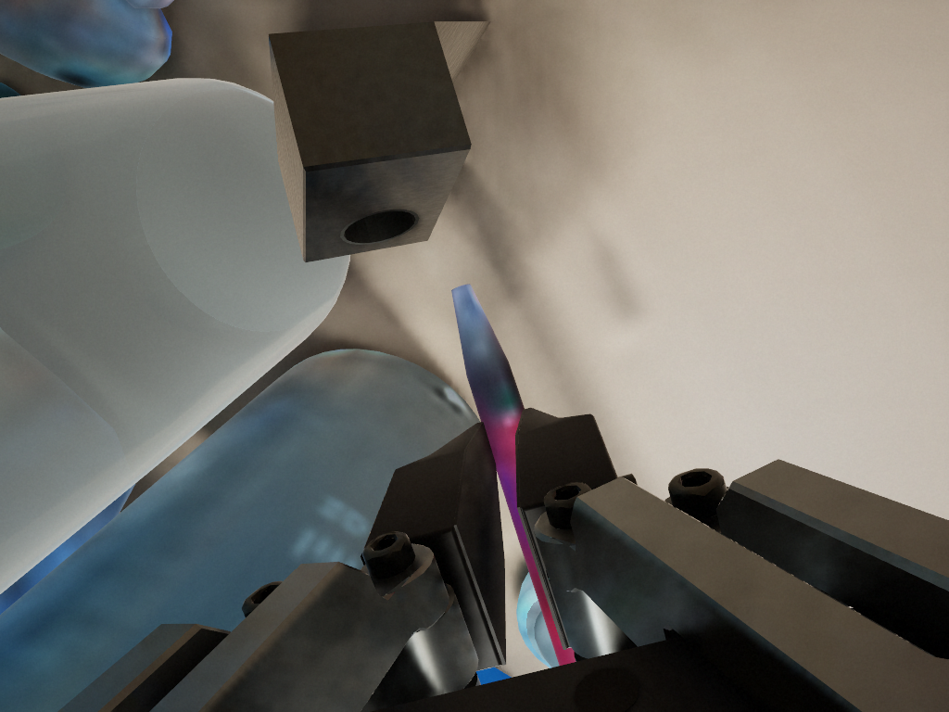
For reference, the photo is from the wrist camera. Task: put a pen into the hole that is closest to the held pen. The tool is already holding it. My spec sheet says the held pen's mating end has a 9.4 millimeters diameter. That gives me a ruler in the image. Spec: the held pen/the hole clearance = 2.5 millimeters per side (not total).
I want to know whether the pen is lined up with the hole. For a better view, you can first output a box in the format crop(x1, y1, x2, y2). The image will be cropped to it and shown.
crop(260, 170, 540, 450)
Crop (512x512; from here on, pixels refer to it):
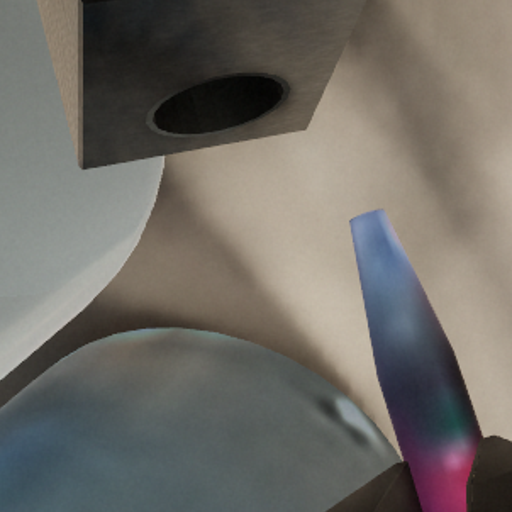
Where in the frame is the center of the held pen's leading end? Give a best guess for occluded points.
[366, 215]
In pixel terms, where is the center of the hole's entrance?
[218, 106]
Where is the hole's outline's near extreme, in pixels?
[208, 81]
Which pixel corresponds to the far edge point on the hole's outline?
[228, 128]
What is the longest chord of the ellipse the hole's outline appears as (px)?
134 px
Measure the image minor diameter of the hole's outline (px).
50 px
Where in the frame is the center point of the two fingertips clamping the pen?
[454, 467]
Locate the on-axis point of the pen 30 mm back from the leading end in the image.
[447, 461]
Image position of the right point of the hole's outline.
[283, 88]
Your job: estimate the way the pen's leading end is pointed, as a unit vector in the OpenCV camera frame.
[-0.31, -0.95, 0.09]
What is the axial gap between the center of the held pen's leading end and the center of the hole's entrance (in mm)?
13 mm
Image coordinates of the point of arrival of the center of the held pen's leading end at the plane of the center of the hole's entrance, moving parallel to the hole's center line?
[336, 112]
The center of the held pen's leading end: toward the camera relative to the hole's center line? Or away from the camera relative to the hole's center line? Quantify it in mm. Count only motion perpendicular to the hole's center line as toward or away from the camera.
Away, 12 mm
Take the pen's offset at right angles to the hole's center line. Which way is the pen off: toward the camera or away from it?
Away from the camera, 12 mm.
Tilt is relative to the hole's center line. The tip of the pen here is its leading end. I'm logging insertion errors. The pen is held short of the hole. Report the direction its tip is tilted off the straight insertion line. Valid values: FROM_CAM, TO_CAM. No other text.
TO_CAM
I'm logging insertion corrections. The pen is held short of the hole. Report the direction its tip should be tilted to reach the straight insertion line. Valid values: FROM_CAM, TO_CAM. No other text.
FROM_CAM
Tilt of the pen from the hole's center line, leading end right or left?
Left
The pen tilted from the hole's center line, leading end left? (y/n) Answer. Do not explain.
Yes
